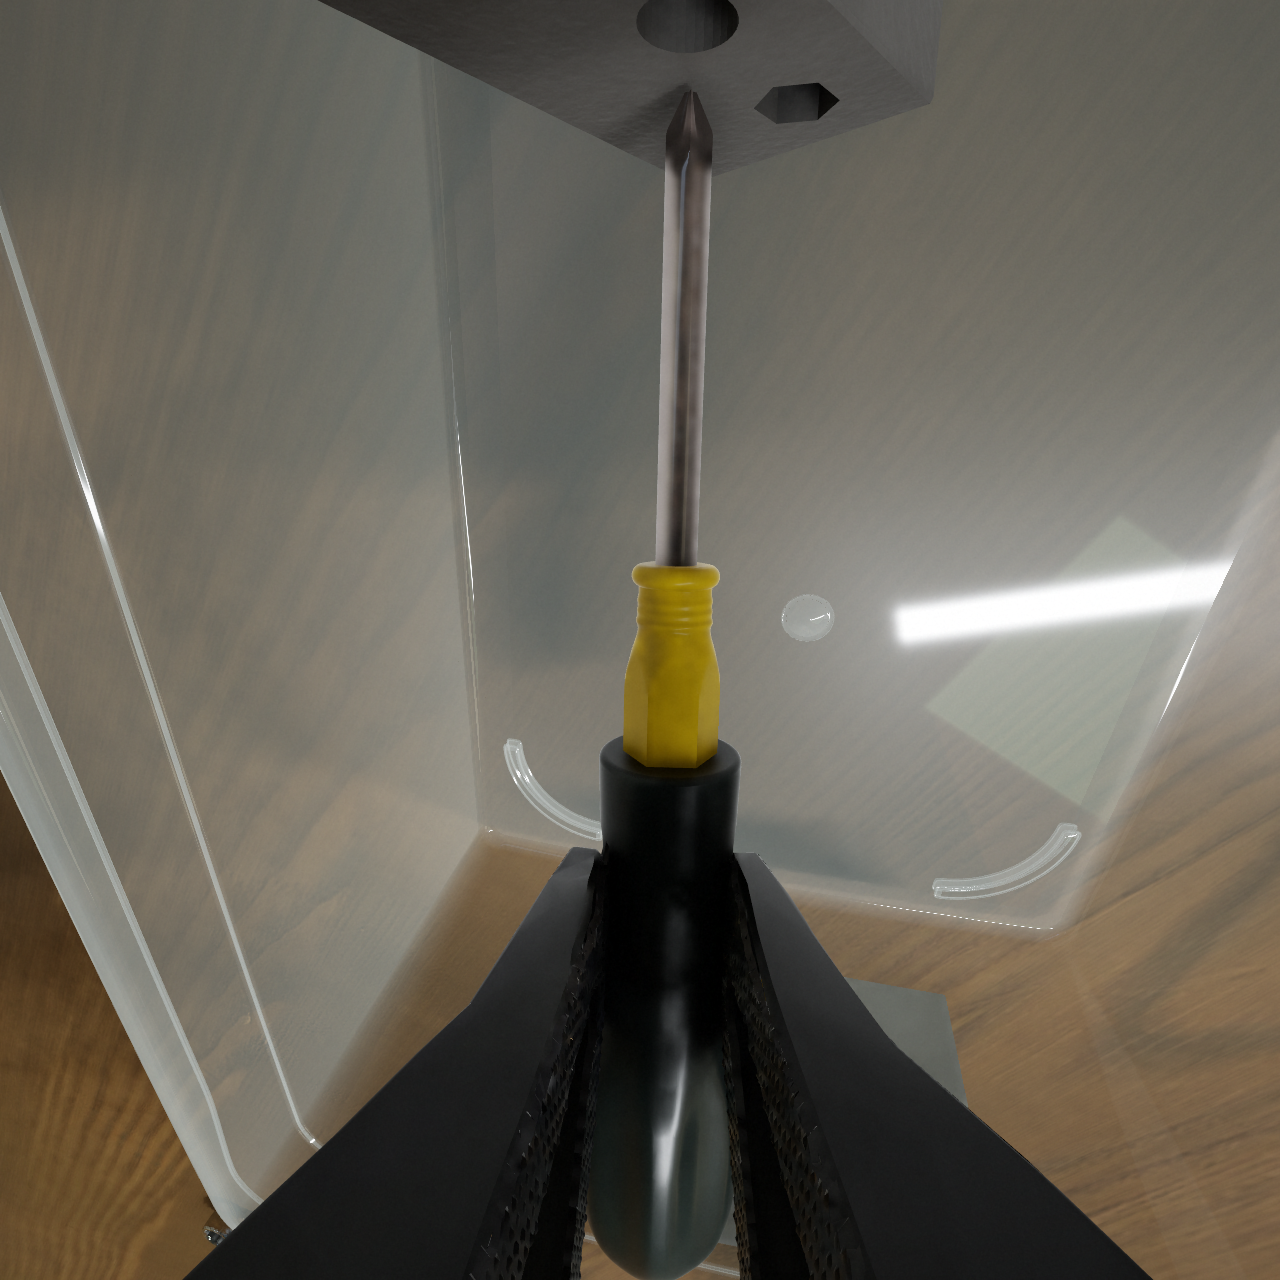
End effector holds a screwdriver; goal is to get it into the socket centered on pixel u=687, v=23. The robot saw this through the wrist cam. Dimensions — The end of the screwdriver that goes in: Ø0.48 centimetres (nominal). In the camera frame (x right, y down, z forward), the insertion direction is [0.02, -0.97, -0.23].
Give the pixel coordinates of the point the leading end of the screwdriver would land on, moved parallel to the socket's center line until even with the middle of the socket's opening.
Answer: (691, 78)

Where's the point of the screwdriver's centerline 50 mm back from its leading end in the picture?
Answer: (676, 579)

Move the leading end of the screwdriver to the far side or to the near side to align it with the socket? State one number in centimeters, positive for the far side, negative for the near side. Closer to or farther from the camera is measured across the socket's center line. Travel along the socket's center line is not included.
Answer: -0.90

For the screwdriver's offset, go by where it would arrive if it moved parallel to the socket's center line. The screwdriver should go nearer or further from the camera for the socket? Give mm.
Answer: Nearer, 9.0 mm.

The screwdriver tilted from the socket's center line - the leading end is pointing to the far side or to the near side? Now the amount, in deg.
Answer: far side, 1 degree

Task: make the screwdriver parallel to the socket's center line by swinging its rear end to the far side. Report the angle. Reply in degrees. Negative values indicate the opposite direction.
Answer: 1

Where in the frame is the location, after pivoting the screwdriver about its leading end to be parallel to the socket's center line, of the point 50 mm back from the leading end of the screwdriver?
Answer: (675, 578)

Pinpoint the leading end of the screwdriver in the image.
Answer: (690, 92)
